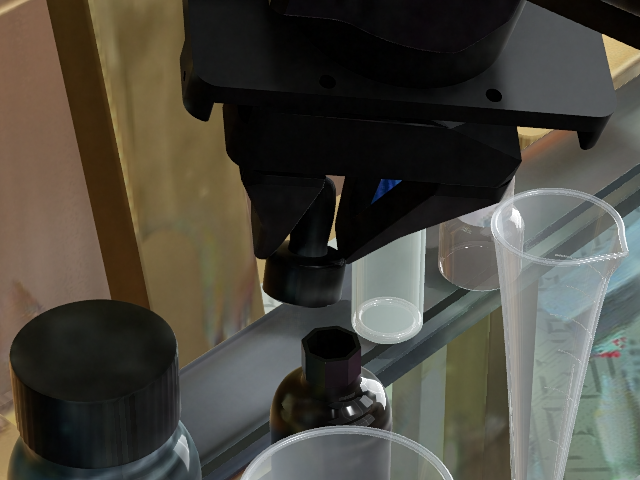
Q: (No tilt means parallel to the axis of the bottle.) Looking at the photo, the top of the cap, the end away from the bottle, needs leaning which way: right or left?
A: left
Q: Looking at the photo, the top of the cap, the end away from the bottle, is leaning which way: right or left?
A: right
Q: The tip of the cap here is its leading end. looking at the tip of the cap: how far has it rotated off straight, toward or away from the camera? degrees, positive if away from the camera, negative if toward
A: -16°
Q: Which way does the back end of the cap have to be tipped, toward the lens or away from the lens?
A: Toward the lens
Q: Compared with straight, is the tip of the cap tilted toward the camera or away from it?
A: The tip is tilted 16° toward the camera.
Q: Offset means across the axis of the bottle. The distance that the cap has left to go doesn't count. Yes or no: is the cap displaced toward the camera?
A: Yes
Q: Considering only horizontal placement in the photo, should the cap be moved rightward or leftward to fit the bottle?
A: It should be moved rightward.
